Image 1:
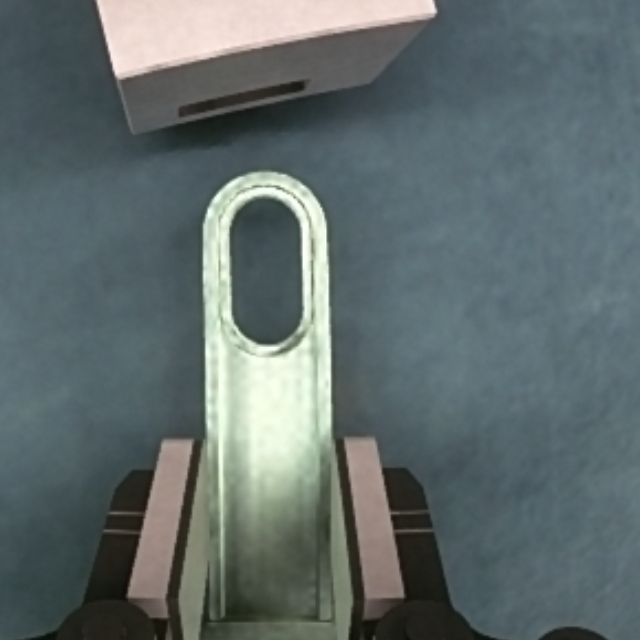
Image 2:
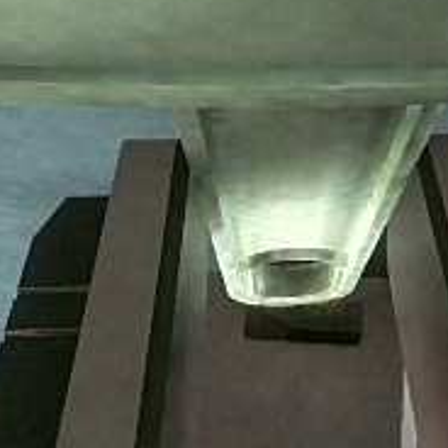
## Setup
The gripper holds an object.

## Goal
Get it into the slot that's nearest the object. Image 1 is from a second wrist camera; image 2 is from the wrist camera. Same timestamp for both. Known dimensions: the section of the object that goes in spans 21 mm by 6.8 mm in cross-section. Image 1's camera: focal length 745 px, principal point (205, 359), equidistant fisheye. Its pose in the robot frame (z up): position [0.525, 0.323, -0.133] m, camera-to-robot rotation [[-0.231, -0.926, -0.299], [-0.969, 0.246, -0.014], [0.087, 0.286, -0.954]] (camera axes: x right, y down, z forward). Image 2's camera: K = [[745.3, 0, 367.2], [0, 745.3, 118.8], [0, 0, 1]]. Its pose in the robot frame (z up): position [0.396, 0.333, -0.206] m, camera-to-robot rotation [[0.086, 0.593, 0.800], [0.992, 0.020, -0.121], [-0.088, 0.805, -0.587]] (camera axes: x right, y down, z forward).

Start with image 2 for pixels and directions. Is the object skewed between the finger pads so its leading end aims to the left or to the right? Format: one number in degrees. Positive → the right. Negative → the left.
0

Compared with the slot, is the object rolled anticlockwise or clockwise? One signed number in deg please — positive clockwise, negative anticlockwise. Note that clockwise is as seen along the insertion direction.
-8

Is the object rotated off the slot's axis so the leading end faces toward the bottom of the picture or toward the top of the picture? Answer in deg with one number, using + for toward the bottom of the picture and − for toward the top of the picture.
+1

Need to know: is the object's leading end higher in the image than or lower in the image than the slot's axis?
higher
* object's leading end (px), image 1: (263, 173)
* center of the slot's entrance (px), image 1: (243, 97)
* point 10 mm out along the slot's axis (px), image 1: (259, 155)
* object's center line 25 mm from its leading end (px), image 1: (267, 321)
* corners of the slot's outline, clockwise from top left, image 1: (178, 106), (312, 77), (304, 90), (177, 118)
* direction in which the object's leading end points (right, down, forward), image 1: [-0.03, -0.99, -0.12]
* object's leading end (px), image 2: (289, 286)
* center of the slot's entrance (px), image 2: (303, 320)
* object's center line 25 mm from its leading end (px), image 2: (293, 247)
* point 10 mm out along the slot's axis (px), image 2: (293, 310)
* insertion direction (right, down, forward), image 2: [0.10, 0.42, 0.90]
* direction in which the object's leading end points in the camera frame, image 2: [-0.12, 0.43, 0.90]
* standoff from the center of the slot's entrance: 12.6 mm
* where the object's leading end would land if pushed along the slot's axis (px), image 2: (303, 301)
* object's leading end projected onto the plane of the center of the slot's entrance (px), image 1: (244, 102)
